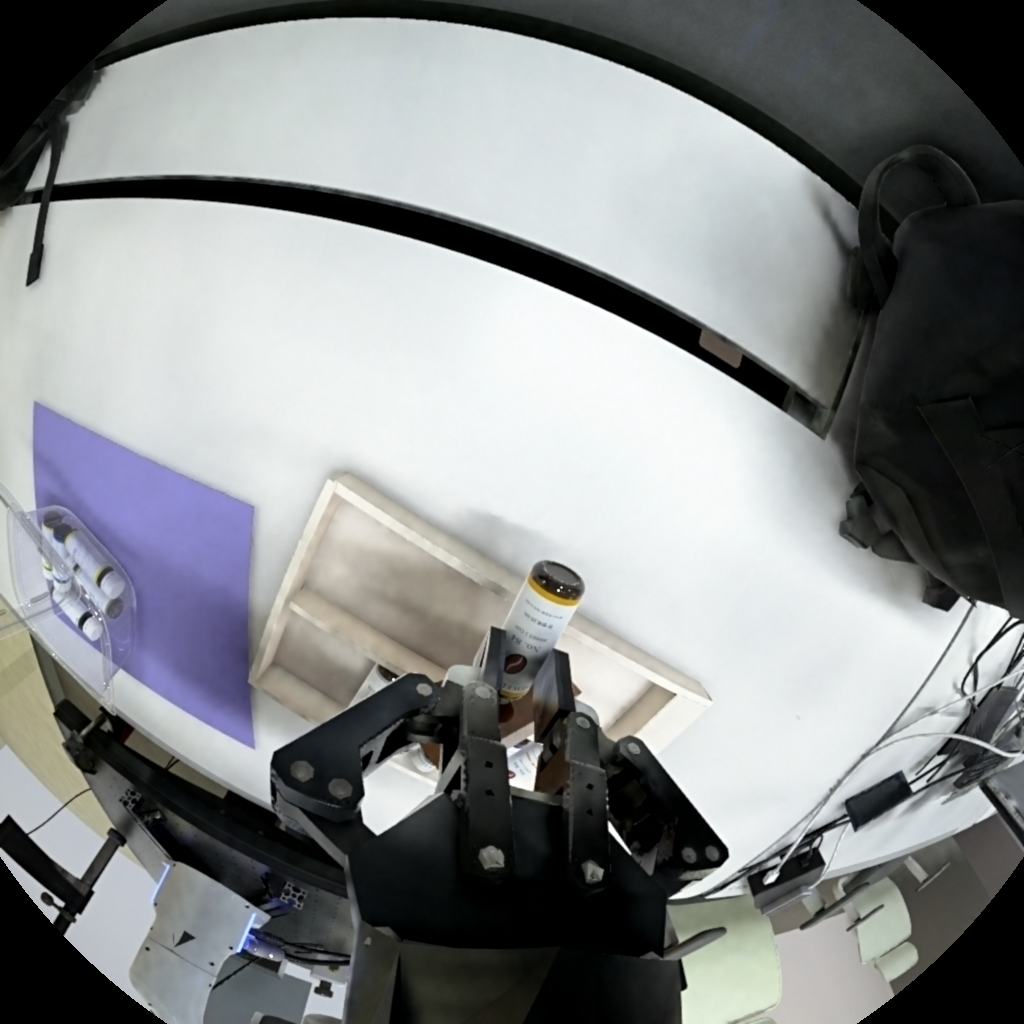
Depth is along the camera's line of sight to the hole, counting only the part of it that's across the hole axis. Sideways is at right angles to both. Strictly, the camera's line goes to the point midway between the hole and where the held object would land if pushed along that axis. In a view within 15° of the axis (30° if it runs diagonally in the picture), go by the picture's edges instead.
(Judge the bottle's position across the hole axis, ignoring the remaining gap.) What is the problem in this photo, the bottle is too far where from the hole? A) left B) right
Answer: A
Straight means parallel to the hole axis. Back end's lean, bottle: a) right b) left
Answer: b
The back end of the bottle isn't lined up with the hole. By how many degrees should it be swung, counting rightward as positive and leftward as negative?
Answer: +10°
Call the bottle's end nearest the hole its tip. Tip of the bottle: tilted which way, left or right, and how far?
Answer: 10° to the right
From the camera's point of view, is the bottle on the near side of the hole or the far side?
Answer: The near side.
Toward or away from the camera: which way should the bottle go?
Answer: Away from the camera
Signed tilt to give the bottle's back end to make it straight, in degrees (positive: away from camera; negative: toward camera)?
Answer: +6°
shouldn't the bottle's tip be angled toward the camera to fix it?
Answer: yes
